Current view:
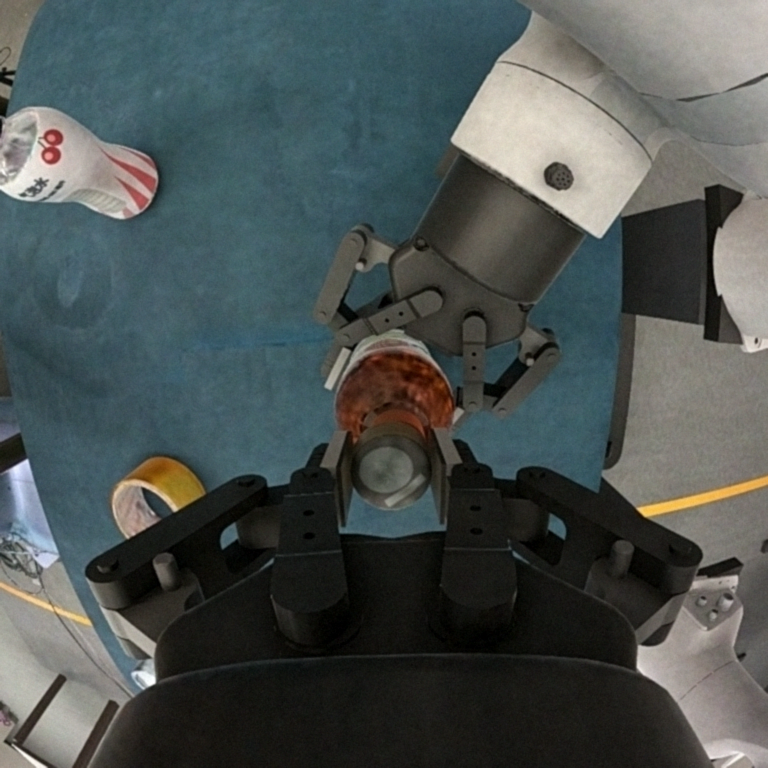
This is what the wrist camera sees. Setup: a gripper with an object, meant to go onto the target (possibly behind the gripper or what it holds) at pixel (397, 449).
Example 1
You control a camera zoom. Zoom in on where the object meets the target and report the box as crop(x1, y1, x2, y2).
crop(330, 400, 450, 520)
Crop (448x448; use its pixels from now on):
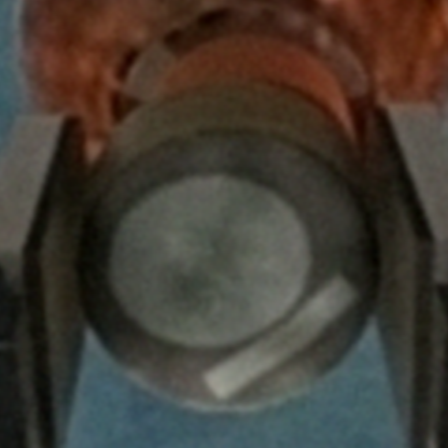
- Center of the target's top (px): (251, 183)
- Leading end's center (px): (227, 218)
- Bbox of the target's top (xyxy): [139, 78, 362, 282]
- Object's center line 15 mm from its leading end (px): (229, 267)
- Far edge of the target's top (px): (257, 282)
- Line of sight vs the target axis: 23°
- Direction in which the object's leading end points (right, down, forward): [0.00, -0.14, 0.99]
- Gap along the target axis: 10.4 mm
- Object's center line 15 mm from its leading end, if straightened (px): (230, 280)
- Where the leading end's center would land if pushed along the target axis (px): (225, 181)
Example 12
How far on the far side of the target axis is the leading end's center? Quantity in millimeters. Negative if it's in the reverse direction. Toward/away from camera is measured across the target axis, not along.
-0.5
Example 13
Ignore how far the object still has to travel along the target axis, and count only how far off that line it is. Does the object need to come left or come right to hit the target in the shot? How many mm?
Right, 2.9 mm
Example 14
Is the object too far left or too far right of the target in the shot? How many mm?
Left, 2.9 mm
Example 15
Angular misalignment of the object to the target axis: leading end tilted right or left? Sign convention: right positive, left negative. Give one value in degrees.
0
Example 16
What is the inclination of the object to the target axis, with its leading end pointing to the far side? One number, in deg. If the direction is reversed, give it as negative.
5
